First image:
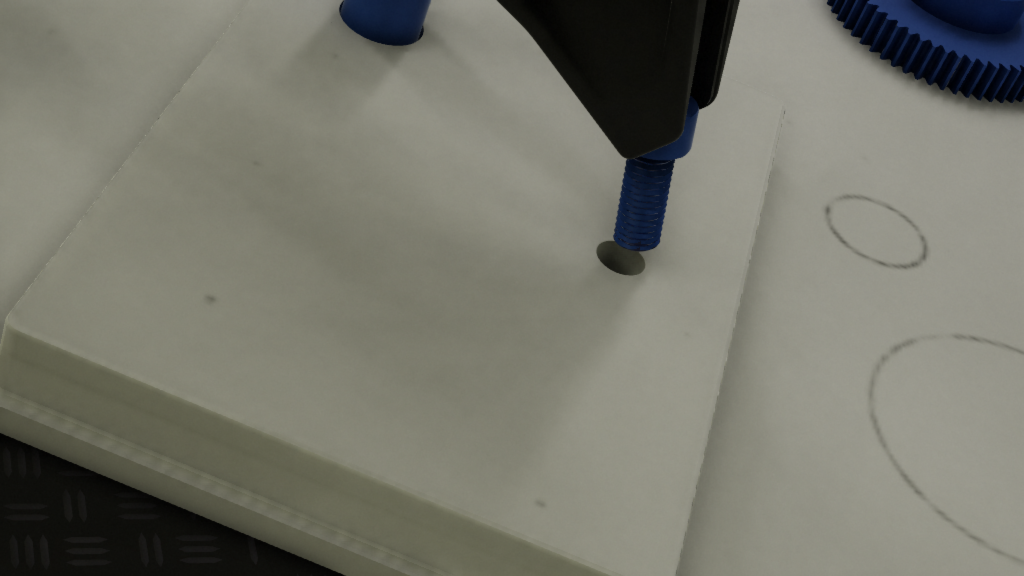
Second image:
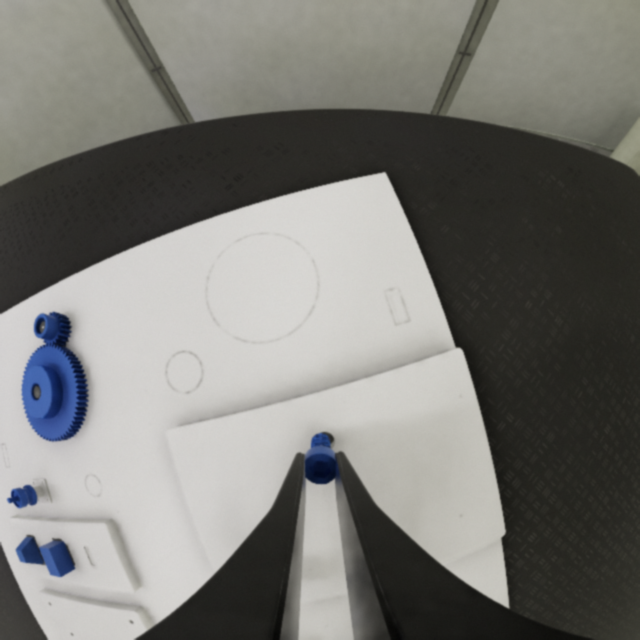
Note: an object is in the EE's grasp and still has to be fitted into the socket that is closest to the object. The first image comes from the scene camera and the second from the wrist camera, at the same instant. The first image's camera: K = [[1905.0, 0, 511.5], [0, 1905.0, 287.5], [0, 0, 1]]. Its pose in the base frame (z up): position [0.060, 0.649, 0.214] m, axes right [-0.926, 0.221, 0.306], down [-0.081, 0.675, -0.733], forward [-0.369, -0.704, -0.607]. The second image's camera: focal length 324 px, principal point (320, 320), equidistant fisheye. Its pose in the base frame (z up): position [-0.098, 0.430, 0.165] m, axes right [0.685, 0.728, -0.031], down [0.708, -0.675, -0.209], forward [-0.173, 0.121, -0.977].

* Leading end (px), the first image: (636, 239)
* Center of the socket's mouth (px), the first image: (621, 257)
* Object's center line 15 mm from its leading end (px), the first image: (649, 167)
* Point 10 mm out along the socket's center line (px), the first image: (640, 214)
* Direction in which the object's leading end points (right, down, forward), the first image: [-0.12, 0.82, 0.56]
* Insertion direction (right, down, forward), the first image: [-0.31, 0.73, 0.61]
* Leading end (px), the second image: (320, 441)
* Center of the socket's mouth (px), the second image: (324, 441)
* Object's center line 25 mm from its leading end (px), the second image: (319, 466)
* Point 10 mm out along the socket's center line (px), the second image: (324, 445)
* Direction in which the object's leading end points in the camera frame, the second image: [0.01, 0.00, 1.00]
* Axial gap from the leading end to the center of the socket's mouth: 4 mm
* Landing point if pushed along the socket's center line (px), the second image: (320, 440)
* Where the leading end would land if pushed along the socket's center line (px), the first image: (628, 256)
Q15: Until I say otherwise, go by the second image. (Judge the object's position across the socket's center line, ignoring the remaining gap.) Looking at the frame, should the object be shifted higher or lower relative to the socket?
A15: Lower
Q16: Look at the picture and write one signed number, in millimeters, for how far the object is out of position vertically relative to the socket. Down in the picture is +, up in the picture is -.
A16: -1 mm
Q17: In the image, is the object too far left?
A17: Yes
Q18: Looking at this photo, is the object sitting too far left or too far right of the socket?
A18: It's sitting too far left.
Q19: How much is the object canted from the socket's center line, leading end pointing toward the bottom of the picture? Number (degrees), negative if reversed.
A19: -12
